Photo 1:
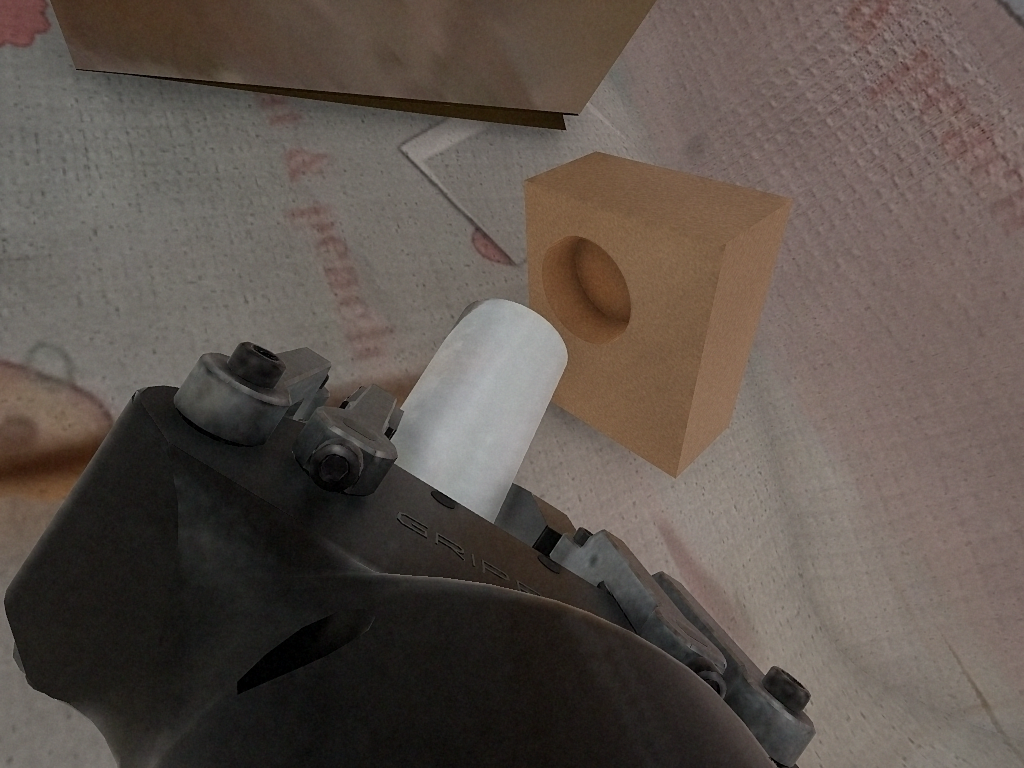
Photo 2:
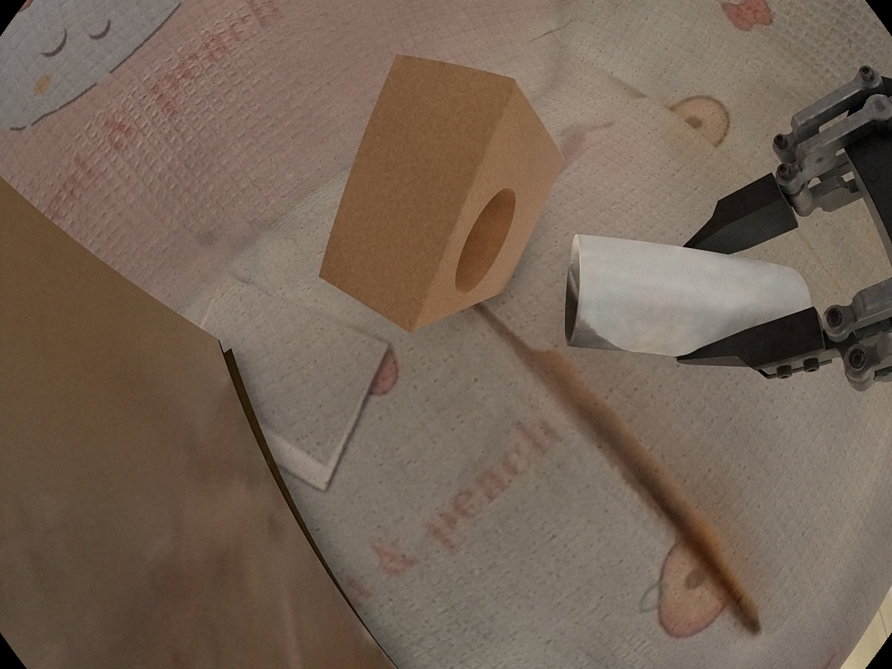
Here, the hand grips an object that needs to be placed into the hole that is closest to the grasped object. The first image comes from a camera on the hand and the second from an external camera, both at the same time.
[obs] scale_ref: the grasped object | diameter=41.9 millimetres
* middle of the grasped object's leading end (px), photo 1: (512, 342)
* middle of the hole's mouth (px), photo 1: (583, 292)
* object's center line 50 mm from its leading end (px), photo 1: (450, 455)
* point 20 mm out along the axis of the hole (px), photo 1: (547, 313)
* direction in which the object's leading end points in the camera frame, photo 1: [0.39, -0.75, 0.53]
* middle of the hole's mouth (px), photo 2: (487, 242)
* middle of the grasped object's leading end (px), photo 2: (571, 290)
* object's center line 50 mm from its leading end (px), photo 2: (692, 303)
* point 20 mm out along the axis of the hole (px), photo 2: (534, 265)
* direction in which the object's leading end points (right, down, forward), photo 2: [-0.97, -0.09, 0.21]
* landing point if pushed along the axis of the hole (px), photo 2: (489, 247)
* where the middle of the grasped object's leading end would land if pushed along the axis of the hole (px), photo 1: (578, 302)
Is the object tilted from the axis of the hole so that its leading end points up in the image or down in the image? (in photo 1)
up
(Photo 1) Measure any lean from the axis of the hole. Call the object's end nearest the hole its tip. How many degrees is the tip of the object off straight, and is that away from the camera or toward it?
8°, away from the camera
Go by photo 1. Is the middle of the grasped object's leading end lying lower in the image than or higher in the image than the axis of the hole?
lower
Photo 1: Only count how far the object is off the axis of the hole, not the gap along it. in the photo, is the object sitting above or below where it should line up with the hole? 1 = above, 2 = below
2
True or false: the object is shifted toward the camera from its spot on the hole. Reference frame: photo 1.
False
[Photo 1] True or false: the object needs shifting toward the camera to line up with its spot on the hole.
True
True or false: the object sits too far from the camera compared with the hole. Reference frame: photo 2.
True
